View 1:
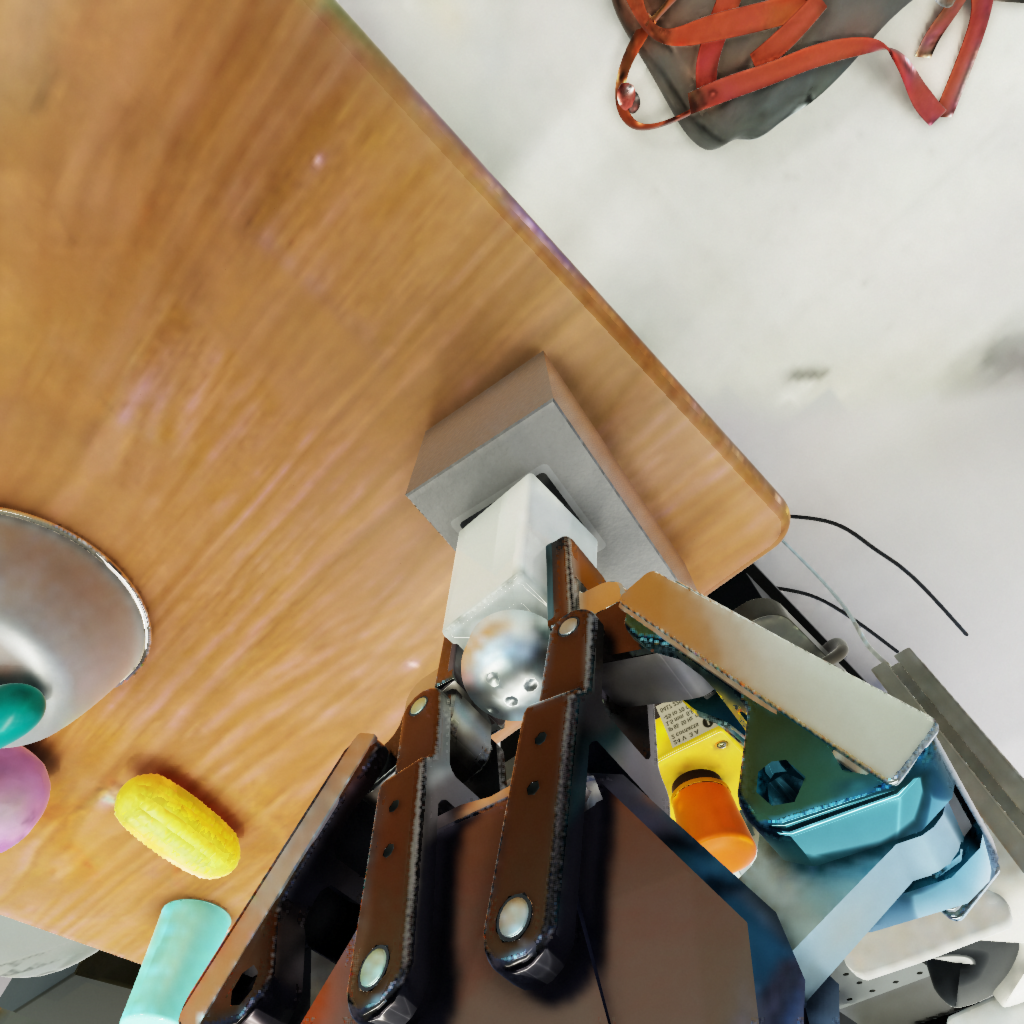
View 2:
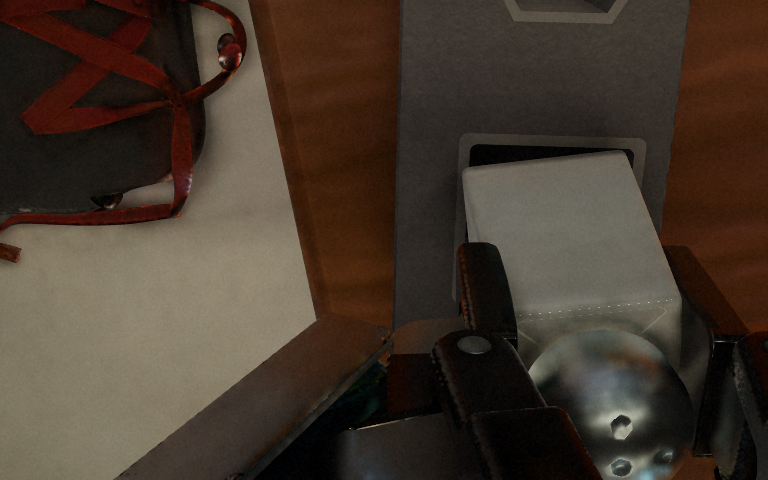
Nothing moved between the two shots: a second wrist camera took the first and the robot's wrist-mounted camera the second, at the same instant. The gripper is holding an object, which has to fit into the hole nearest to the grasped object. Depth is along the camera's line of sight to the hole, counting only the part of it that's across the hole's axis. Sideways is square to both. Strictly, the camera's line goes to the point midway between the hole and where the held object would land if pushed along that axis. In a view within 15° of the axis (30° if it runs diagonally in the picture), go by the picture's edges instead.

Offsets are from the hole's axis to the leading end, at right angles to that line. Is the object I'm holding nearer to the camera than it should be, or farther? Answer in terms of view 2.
It's farther than it should be.

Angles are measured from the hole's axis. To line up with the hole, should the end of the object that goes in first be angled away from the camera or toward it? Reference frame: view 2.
away

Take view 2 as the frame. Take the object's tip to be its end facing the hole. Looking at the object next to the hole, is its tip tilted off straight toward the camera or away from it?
Its tip is tilted off toward the camera.

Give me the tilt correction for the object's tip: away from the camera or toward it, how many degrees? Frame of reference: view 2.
Away from the camera, 6.3°

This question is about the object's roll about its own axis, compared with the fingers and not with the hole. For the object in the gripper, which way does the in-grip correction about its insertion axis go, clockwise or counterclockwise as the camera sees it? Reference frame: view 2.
clockwise

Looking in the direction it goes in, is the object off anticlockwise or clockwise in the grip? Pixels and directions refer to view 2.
anticlockwise

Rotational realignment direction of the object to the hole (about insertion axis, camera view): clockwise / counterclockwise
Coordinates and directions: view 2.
clockwise
